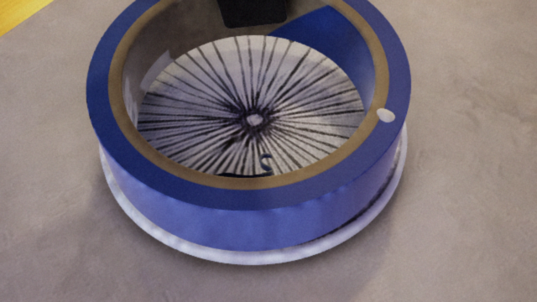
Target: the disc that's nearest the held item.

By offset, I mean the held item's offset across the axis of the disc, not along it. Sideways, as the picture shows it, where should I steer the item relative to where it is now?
Further right
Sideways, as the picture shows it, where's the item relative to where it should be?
Too far left
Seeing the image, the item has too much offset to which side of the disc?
The left
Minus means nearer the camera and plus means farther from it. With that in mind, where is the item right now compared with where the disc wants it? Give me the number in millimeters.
-4.7 mm
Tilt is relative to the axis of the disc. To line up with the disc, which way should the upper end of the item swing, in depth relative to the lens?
Away from the lens
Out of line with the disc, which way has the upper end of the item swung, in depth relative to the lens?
Toward the lens
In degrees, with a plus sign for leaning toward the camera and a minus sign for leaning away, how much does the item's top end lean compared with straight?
+6°
